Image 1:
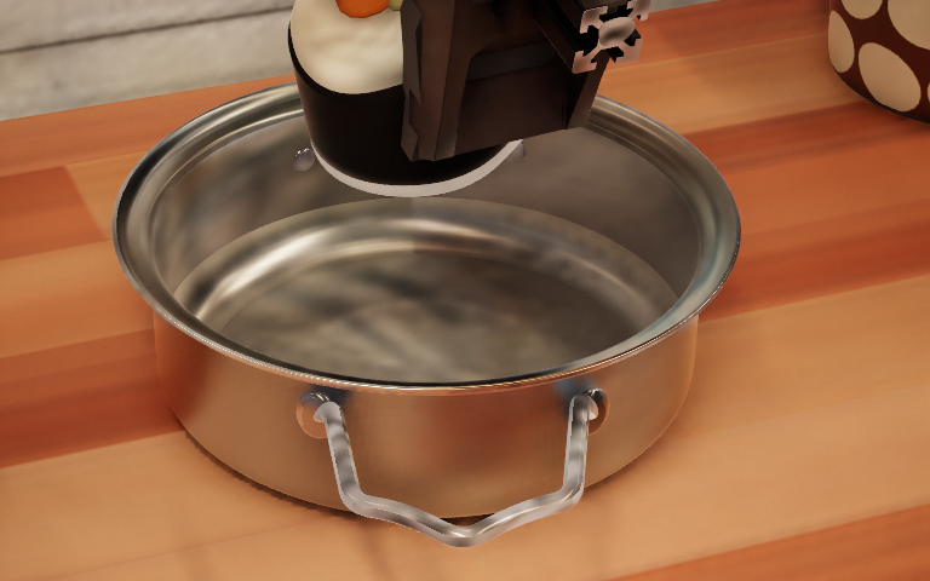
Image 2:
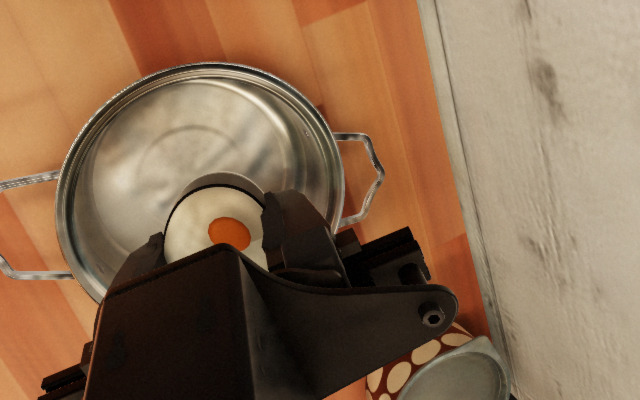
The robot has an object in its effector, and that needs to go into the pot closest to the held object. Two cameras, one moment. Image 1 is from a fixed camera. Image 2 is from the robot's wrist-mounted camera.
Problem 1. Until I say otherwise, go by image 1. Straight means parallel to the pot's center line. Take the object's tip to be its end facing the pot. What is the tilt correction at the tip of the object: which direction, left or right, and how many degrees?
Left, 7.7°
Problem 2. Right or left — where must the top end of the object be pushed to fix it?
It must be pushed to the right.
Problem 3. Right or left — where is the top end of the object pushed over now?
It is pushed over to the left.
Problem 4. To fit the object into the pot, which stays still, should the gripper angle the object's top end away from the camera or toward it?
Angle the top end 16.6 degrees away from the camera.
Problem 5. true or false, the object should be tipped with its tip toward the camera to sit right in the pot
true
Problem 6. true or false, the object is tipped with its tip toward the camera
false
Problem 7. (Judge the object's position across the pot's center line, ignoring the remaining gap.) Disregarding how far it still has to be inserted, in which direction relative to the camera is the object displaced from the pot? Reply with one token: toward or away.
away
